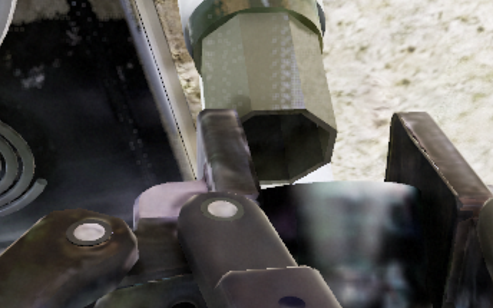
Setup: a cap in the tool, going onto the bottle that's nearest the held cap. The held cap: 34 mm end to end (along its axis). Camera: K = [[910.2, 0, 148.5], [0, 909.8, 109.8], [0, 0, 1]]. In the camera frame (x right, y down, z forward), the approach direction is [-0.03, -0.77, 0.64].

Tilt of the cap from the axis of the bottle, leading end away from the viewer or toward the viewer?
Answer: Toward

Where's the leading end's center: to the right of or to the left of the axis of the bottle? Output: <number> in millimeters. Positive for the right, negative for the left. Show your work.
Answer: Leading end at (329, 197), bottle at (272, 149)
Gap along the axis ≈ 18.5 mm
Pushed straight on, it lands at (312, 115)
Its miss has a component of 45.5 px to the right
Scale that way ≈ 5.34 px/mm
Offset = 45.5 / 5.34 = 8.5 mm
Answer: +8.5

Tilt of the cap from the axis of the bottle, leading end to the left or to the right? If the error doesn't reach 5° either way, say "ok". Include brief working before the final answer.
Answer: Leading end at (329, 197)
10 mm back along its center line: (332, 256)
If it were straight, that would be at (338, 247)
The difference has a component of 7.1 px to the left
At about 6.07 px/mm, that's 7.1 / 6.07 = 1.2 mm
Its tail end leans asin(1.2 / 10) = 7° that way, so its leading end points to the right
Answer: Right

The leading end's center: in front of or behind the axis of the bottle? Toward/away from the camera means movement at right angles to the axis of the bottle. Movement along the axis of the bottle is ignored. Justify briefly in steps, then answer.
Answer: Leading end at (329, 197), bottle at (272, 149)
Gap along the axis ≈ 18.5 mm
Pushed straight on, it lands at (312, 115)
Its miss has a component of 27.2 px toward the viewer
Scale that way ≈ 3.22 px/mm
Offset = 27.2 / 3.22 = 8.4 mm
Answer: In front

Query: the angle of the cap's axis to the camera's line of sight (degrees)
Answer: 80

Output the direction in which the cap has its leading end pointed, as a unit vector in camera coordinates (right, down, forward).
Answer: [-0.01, -0.96, 0.27]

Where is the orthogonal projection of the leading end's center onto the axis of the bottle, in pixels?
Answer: (285, 230)
